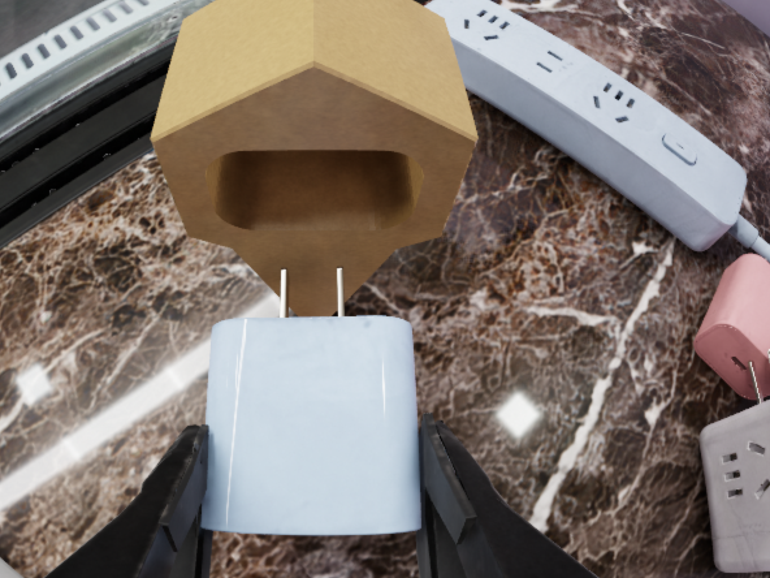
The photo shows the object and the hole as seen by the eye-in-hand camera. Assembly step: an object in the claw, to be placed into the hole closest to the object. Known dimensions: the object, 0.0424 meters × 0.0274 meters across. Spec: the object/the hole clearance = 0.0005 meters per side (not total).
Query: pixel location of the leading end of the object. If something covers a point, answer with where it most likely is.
(312, 271)
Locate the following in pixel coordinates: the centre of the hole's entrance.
(314, 194)
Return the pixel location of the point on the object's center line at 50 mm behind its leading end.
(311, 493)
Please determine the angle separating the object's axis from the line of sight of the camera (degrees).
66°
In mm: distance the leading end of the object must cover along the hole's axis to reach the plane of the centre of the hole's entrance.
7.0 mm
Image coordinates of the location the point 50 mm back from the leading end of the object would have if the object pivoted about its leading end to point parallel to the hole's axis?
(310, 493)
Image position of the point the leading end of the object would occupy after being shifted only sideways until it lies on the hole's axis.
(314, 223)
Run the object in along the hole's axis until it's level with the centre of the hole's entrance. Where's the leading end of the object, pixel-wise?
(312, 244)
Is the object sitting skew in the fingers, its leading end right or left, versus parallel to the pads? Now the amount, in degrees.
right, 1°
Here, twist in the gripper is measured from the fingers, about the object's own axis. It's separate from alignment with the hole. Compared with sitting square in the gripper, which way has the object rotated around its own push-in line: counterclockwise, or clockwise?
It has rotated counterclockwise, by 4 degrees.
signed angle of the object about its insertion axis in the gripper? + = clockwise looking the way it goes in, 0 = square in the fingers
-4°
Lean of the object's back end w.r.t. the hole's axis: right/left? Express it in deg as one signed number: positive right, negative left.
0
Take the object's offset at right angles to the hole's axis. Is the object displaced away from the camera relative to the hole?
Yes
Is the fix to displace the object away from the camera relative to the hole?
No
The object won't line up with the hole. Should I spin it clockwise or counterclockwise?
Spin it 3° clockwise.
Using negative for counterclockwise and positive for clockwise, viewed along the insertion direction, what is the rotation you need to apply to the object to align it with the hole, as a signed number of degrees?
+3°
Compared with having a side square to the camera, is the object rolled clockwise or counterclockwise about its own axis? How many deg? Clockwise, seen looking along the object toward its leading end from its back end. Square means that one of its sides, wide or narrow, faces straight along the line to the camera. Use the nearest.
counterclockwise, 3°
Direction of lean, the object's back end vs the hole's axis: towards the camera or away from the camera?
away
